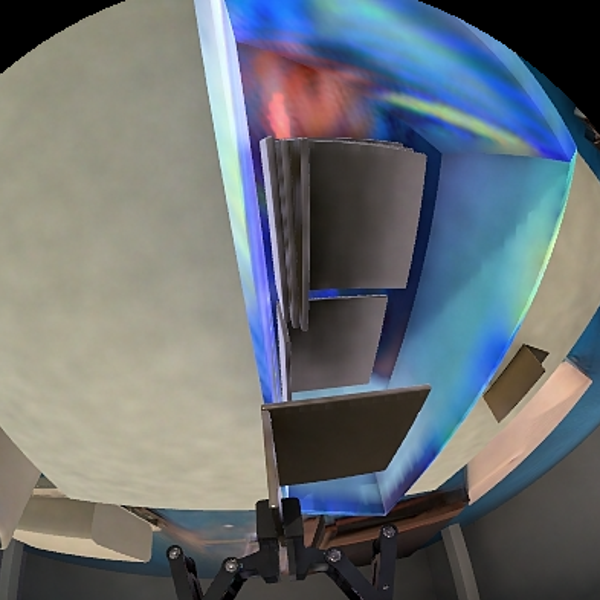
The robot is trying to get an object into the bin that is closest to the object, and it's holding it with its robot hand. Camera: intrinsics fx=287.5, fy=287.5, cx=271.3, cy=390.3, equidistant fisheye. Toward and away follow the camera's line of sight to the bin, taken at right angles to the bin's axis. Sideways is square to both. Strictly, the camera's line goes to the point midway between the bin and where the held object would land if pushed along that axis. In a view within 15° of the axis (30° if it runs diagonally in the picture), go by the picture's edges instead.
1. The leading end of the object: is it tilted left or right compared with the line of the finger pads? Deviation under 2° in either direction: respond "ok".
ok
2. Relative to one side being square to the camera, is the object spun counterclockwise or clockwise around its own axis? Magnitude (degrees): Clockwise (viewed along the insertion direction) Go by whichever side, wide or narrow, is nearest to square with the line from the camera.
clockwise, 14°
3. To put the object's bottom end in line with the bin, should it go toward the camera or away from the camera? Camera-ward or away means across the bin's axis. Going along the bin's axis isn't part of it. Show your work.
Leading end at (339, 444), bin at (395, 409)
Gap along the axis ≈ 2.8 mm
Pushed straight in, it lands at (338, 439)
Its miss has a component of 8.6 px away from the camera
Scale that way ≈ 1.06 px/mm
Offset = 8.6 / 1.06 = 8.1 mm
Answer: toward
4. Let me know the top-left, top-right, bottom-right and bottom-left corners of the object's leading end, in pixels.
(260, 403), (430, 382), (384, 466), (274, 483)
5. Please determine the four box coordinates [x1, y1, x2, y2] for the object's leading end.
[260, 382, 430, 483]
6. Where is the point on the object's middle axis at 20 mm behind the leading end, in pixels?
(348, 481)
